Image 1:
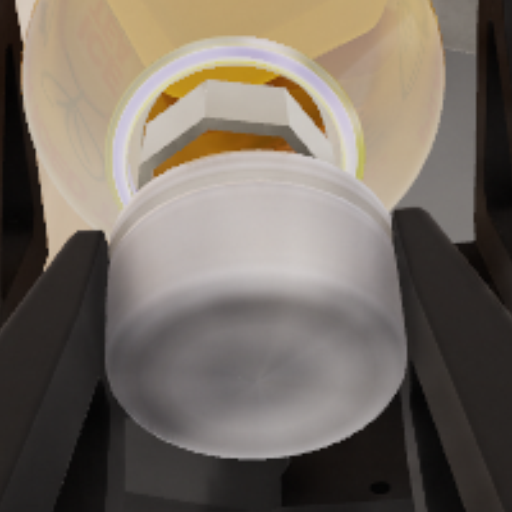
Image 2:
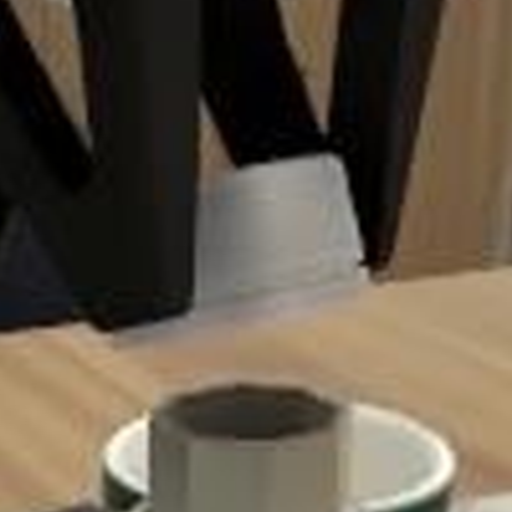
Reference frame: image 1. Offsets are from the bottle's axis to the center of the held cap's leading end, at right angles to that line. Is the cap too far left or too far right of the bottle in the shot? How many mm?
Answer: Right, 1.8 mm

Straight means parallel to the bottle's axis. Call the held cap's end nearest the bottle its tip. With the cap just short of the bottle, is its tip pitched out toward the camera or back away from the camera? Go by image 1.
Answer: Out toward the camera

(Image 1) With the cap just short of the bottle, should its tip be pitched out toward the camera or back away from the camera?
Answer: Back away from the camera

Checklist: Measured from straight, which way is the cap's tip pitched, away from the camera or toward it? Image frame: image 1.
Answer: The tip is pitched 18° toward the camera.
